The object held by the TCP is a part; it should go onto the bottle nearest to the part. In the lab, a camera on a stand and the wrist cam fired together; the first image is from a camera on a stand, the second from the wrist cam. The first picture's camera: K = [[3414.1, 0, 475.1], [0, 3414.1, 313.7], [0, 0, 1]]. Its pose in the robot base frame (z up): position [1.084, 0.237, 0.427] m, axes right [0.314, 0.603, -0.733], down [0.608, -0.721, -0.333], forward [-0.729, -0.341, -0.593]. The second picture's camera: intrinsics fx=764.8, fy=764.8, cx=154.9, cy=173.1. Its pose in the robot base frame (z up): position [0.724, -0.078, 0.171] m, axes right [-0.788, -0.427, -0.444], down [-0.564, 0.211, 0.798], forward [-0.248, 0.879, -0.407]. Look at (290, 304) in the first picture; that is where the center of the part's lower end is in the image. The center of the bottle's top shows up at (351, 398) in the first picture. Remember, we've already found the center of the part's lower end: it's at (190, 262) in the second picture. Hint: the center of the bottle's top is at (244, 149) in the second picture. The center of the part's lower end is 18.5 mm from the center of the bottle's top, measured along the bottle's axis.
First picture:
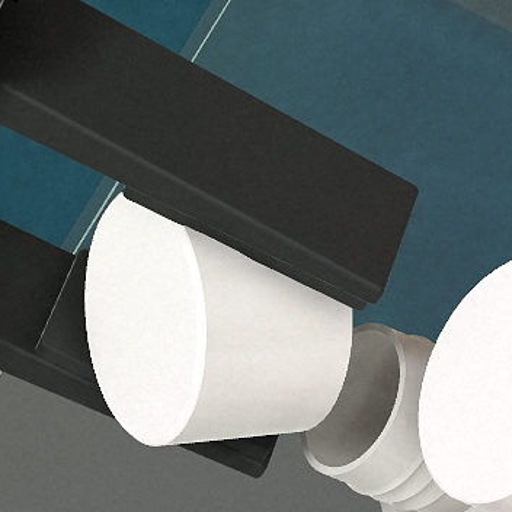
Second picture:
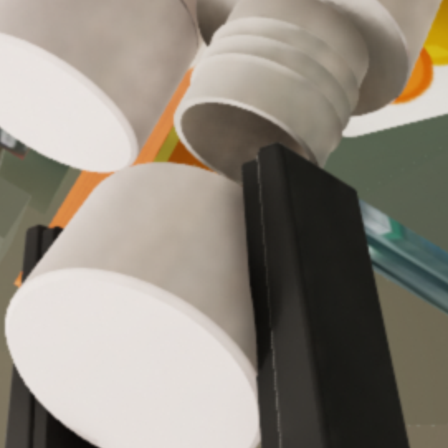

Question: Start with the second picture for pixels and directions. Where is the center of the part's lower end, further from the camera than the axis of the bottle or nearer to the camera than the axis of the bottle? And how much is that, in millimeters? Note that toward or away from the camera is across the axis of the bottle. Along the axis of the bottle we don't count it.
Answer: Further, 9.8 mm
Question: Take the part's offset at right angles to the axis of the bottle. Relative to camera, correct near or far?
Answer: Near
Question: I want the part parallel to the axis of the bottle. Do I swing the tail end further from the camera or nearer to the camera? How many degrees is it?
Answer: Further, 24 degrees
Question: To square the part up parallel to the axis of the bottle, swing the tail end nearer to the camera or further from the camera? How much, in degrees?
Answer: Further, 24 degrees
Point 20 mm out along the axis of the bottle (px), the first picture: (256, 357)
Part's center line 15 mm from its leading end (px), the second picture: (156, 325)
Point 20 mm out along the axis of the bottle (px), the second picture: (193, 250)
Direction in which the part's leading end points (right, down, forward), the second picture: [0.37, -0.55, 0.75]
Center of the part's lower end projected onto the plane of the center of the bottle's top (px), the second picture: (234, 174)
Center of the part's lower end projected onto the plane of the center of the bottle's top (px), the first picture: (377, 343)
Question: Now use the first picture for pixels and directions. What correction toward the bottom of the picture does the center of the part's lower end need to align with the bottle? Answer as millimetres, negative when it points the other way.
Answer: 9.8
